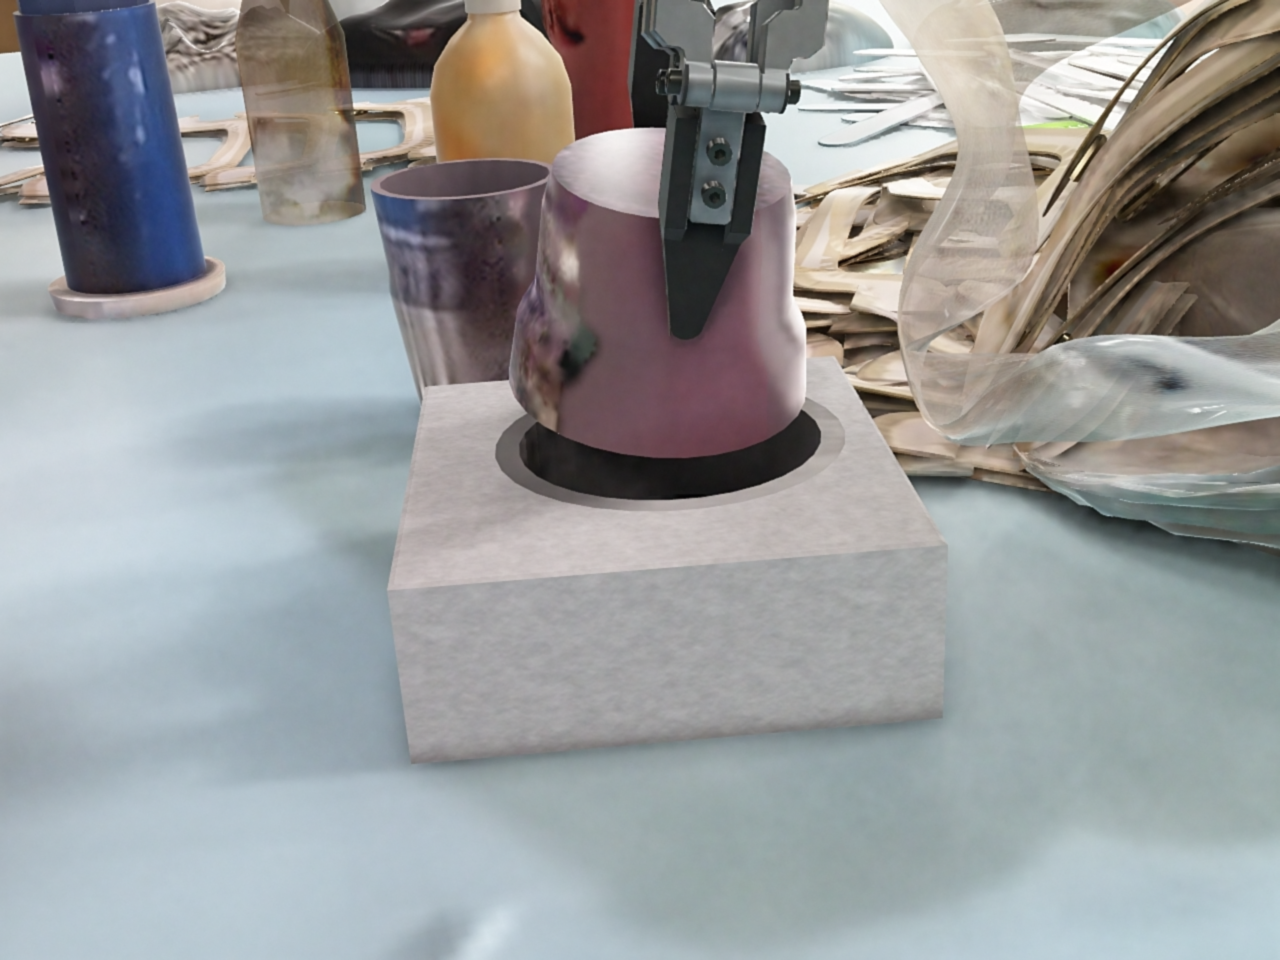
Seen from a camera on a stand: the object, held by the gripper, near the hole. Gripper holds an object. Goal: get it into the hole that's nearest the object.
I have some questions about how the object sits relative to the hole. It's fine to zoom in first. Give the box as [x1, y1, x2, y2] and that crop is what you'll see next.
[270, 50, 930, 710]
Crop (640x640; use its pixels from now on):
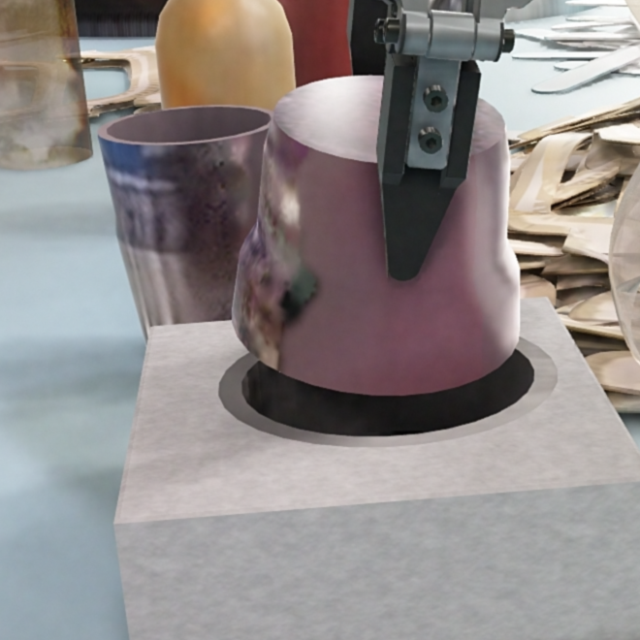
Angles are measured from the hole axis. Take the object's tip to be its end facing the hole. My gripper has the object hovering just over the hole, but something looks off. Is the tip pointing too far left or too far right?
Too far left.
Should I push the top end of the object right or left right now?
Left
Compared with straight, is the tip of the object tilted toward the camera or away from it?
The tip is tilted 10.1° away from the camera.
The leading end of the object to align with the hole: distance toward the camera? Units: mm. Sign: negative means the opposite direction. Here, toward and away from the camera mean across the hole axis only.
+2.9
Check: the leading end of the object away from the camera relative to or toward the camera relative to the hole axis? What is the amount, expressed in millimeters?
Away, 2.9 mm
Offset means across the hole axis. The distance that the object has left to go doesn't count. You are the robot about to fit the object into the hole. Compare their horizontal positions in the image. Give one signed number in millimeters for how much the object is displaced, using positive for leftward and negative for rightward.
+2.4 mm
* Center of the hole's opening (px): (387, 376)
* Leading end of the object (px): (375, 317)
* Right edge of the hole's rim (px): (533, 368)
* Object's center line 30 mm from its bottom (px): (382, 222)
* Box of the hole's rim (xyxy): [241, 325, 534, 436]
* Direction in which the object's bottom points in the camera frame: [-0.05, 0.83, 0.55]
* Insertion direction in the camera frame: [0.05, 0.92, 0.40]
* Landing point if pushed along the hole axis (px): (378, 372)
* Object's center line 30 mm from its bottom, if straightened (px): (370, 216)
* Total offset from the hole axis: 3.8 mm
